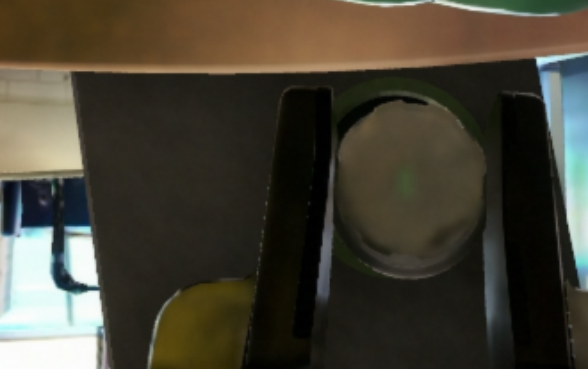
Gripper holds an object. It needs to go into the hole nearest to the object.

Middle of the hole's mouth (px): (396, 176)
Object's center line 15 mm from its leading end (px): (409, 186)
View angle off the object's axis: 3°
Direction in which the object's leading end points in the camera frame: [0.01, 0.22, 0.97]
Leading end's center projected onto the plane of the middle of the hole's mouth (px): (408, 189)
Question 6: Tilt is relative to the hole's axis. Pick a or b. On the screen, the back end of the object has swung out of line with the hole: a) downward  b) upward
b
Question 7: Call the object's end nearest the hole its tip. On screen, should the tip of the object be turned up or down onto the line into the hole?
up
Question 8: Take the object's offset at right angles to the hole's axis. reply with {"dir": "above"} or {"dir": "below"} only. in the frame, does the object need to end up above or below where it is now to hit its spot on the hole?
{"dir": "above"}
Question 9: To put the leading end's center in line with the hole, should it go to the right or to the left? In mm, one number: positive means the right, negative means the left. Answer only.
-2.0
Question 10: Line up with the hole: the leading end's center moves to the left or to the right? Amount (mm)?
2.0 mm left
